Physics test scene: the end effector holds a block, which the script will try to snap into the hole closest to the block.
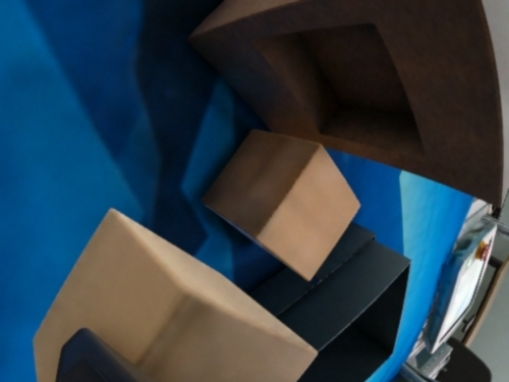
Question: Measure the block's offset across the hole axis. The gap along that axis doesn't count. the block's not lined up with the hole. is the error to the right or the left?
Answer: to the right

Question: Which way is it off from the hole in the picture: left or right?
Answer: Right

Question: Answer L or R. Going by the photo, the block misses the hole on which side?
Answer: R

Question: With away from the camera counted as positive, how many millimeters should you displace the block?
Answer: 16.8 mm

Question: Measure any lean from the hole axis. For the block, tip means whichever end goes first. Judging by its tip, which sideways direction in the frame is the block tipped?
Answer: Left

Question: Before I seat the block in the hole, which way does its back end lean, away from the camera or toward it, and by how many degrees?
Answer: Toward the camera, by 2 degrees.

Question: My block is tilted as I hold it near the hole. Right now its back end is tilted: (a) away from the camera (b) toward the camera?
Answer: b

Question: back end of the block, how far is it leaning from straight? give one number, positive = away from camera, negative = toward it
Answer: -2°
